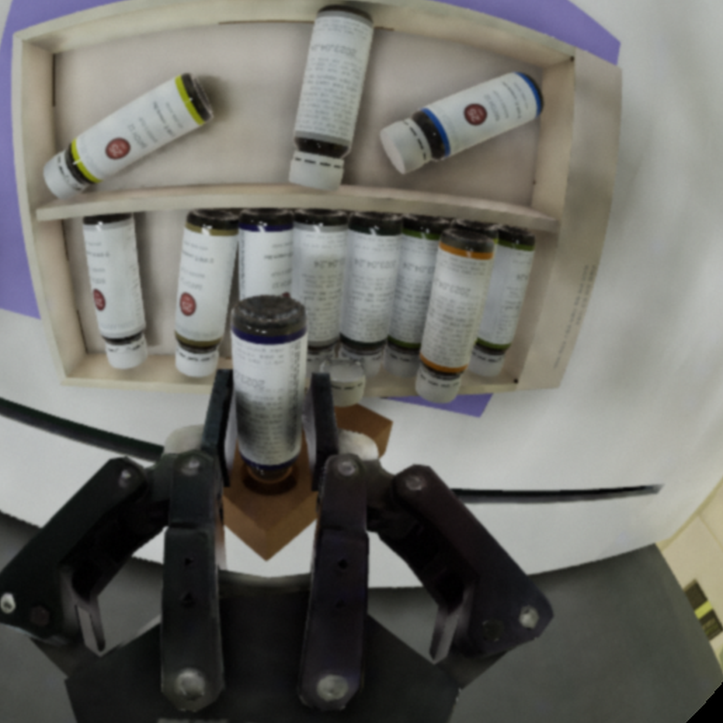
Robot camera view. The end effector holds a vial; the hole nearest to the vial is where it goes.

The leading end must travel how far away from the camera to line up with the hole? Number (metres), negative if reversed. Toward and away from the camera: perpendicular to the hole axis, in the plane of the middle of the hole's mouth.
0.0006
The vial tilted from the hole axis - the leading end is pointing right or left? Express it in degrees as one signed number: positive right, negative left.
0
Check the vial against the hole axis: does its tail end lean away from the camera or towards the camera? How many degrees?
0°
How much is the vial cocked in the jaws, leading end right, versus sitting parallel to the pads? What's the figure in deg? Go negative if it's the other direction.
0
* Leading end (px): [269, 466]
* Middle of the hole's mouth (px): [269, 472]
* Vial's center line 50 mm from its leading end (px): [269, 363]
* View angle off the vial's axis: 43°
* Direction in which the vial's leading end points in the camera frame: [-0.02, 0.89, 0.46]
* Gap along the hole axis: 0.0046 m
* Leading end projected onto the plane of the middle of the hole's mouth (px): [269, 473]
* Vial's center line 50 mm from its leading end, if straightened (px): [270, 362]
